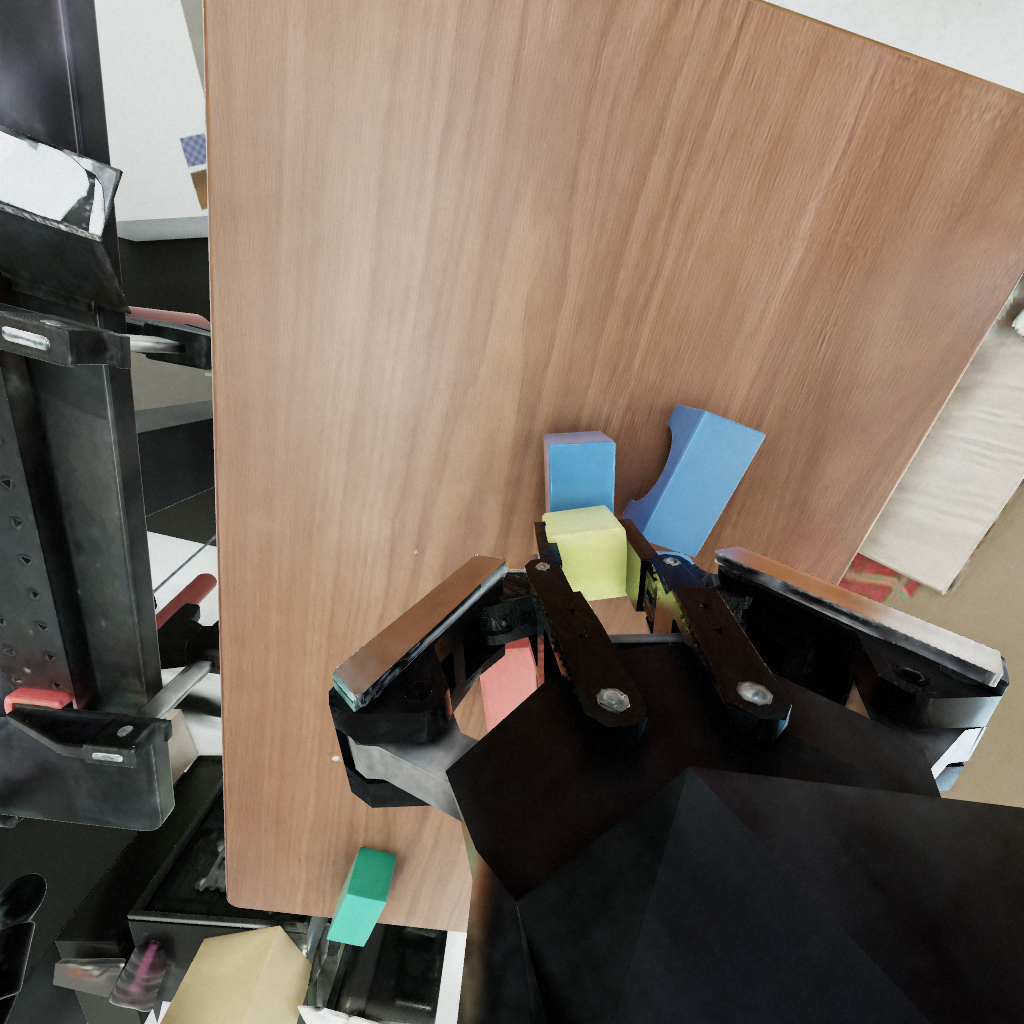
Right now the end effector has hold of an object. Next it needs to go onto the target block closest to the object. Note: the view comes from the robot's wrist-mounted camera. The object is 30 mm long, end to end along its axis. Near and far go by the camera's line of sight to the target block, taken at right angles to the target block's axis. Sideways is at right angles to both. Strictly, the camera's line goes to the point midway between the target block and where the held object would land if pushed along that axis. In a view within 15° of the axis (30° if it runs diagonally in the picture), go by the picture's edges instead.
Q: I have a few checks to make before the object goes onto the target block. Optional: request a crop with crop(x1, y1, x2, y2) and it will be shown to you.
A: crop(430, 360, 770, 700)
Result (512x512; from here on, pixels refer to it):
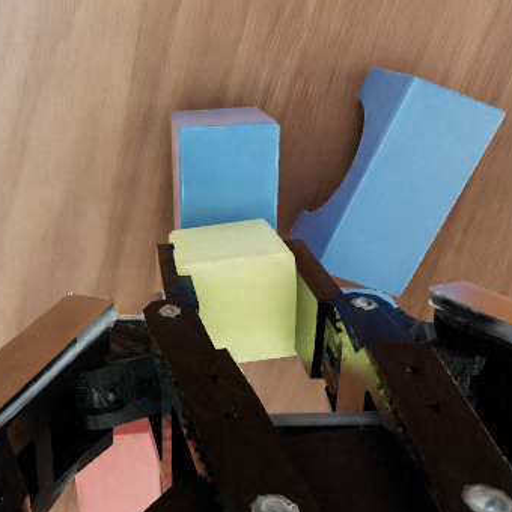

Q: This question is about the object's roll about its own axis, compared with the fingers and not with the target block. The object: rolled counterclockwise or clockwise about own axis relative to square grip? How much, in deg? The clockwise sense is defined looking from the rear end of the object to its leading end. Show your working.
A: Across its leading end, its midline runs from x=173, y=275 to x=270, y=262
Square in the fingers, that would run from x=173, y=270 to x=270, y=267
So it's rolled about 7° counterclockwise
So: counterclockwise, 7 degrees

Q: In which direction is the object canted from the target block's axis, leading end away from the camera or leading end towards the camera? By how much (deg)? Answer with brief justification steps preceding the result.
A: If it were straight, the object would be seen about 26° from end-on
It's seen about 23° from end-on
Its rear end leans 26 - 23 = 3° towards the camera, so its leading end points away from the camera
So: away, 3 degrees

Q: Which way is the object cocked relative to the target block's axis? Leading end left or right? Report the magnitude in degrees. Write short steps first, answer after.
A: Leading end at x=222, y=269
20 mm back along its center line: x=234, y=296
If it were straight, that would be at x=234, y=300
The difference has a component of 1.8 px right
At about 3.79 px/mm, that's 1.8 / 3.79 = 0.5 mm
Its rear end leans asin(0.5 / 20) = 1° that way, so its leading end points left
So: left, 1 degree

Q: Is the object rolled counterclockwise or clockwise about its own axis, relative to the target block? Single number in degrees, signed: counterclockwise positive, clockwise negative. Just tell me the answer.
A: +5

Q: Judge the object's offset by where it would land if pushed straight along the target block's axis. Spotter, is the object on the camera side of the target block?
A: No
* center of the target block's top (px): x=229, y=227
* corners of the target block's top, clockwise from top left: x=177, y=127, x=281, y=121, x=274, y=315, x=182, y=320
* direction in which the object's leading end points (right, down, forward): [-0.01, -0.30, 0.95]
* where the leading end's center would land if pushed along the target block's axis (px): x=221, y=267
